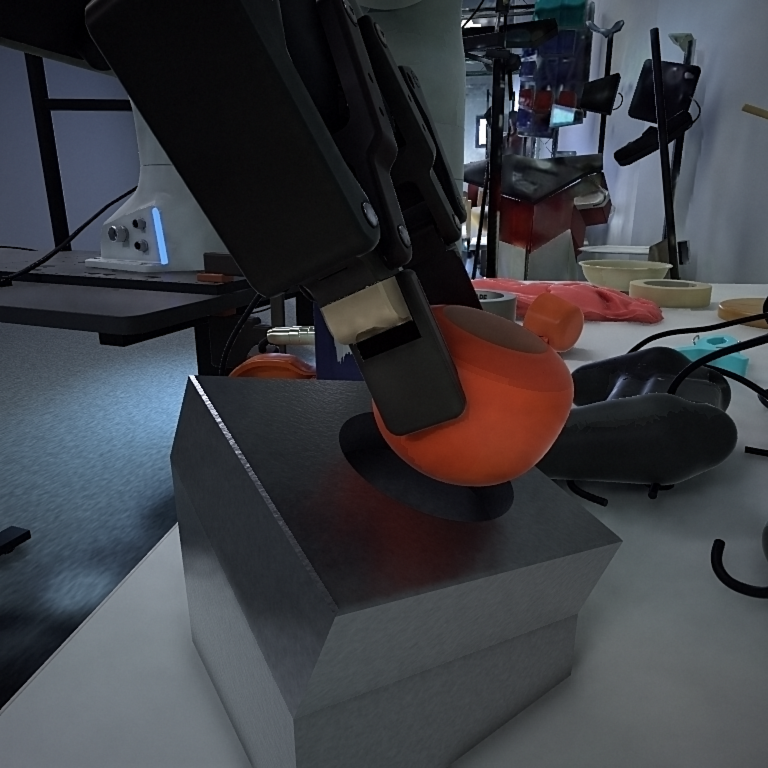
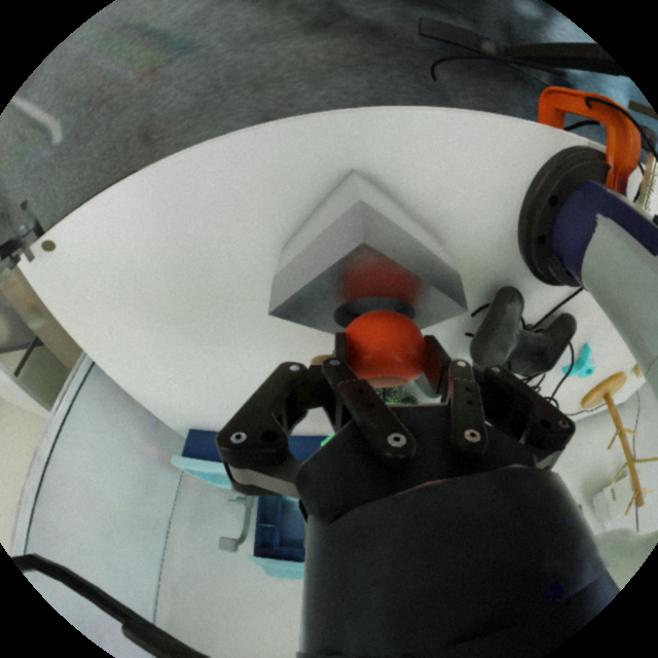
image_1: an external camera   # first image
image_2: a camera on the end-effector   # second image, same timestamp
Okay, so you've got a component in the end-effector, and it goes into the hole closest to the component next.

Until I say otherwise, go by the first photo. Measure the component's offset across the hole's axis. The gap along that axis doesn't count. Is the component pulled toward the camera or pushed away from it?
pushed

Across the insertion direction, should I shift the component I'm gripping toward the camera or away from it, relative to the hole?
I should shift it toward the camera.

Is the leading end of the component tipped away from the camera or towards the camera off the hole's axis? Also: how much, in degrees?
1.1 degrees away

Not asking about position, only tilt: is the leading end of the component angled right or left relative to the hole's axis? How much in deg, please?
1.5 degrees right

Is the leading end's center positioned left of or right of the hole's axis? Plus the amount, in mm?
3.3 mm right

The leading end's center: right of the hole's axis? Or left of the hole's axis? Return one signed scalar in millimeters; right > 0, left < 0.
3.3
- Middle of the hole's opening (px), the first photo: [427, 460]
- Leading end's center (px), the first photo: [440, 455]
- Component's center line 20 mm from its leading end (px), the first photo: [463, 400]
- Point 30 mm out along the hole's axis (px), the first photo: [464, 373]
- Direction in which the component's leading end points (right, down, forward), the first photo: [-0.30, 0.87, 0.39]
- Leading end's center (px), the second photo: [381, 320]
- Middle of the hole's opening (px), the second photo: [374, 317]
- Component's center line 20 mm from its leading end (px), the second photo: [382, 347]
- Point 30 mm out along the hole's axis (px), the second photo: [376, 359]
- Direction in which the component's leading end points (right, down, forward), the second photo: [0.04, -0.91, 0.41]
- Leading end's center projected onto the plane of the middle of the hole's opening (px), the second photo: [381, 319]
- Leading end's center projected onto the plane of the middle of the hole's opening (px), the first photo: [440, 457]

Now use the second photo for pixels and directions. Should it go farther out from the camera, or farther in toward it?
Farther in toward the camera, 4.0 mm.

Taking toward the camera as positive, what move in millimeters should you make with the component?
4.0 mm

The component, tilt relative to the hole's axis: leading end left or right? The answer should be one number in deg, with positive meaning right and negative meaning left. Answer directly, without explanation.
0.9

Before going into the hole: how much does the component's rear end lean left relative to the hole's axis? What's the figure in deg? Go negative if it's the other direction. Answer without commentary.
0.9
